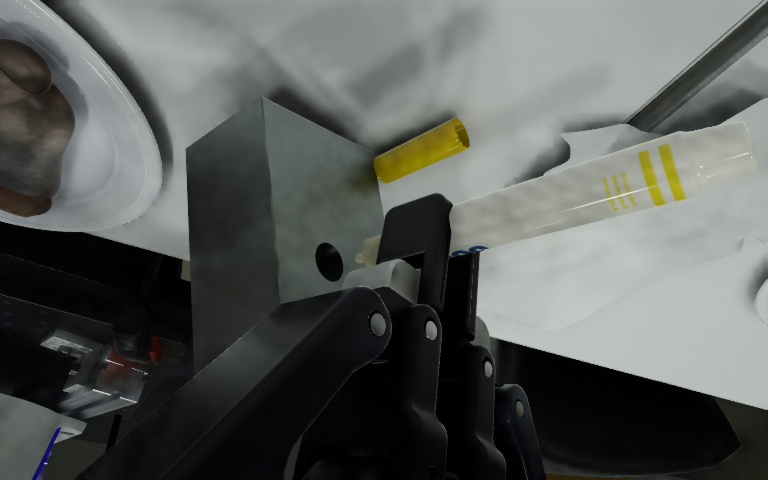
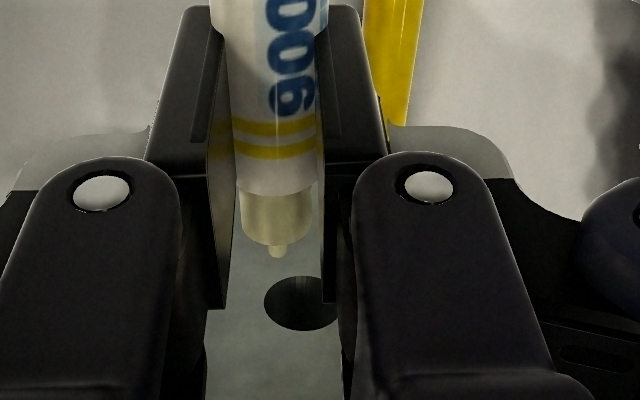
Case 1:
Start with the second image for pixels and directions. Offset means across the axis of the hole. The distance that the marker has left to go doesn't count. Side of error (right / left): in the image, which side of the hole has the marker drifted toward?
Left

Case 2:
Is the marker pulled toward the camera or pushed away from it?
pulled

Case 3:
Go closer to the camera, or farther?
Farther.

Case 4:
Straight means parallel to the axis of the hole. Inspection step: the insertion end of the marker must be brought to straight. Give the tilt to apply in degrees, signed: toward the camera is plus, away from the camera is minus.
5.4°

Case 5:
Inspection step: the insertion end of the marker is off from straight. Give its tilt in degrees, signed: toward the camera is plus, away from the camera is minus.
-5.4°

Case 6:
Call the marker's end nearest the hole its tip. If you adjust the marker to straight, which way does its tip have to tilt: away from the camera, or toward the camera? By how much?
Toward the camera, 5.4 degrees
